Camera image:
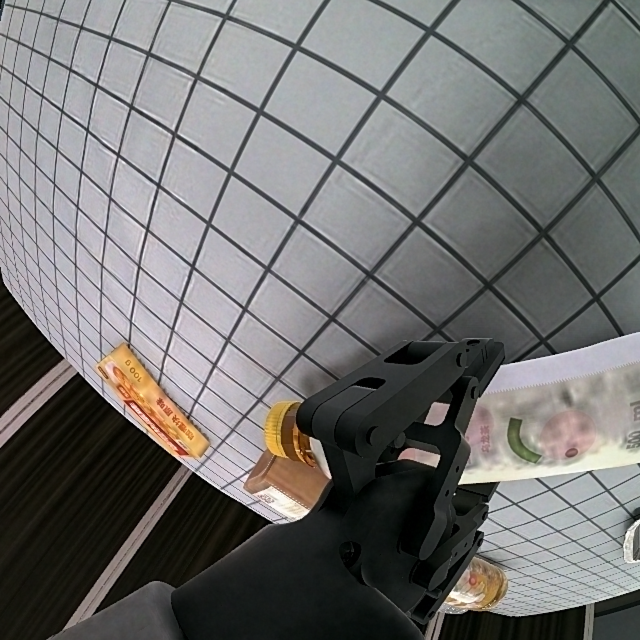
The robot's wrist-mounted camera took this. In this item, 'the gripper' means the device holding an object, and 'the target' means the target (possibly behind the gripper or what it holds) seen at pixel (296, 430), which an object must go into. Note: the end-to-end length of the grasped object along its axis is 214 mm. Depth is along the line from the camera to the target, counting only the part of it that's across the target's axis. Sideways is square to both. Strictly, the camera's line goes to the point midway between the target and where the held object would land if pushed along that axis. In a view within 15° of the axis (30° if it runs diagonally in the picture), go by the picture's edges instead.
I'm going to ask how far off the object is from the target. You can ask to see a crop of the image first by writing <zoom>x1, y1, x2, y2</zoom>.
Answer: <zoom>220, 390, 320, 490</zoom>
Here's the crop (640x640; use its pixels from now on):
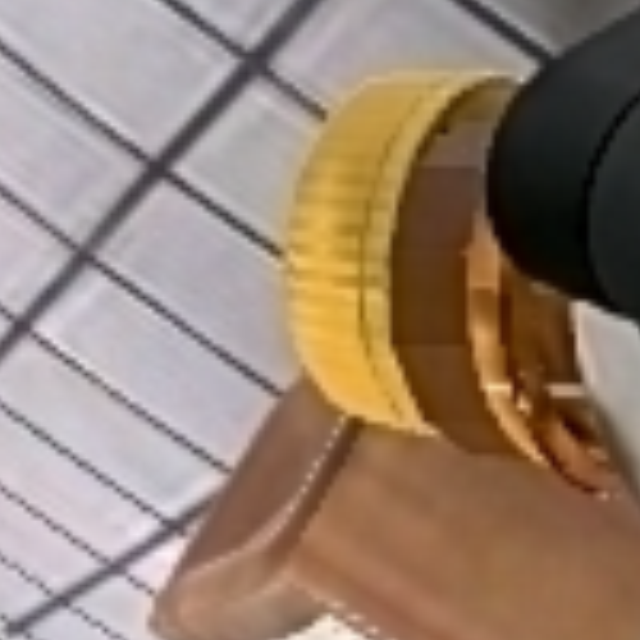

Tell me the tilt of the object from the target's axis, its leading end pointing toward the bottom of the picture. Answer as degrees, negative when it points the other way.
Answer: 5

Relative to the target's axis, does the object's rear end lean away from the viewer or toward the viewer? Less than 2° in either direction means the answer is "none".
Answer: Toward

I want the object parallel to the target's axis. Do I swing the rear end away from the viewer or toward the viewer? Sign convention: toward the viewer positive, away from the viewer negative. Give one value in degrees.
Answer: -4

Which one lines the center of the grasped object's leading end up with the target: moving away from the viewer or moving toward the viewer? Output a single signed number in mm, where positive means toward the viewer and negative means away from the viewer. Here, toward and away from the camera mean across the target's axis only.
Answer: -10.9
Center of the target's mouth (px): (490,257)
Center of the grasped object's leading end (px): (489,286)
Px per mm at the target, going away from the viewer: 4.9
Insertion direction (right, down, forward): [-0.89, 0.06, 0.46]
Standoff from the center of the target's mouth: 6.7 mm
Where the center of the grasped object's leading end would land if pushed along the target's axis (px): (432,279)
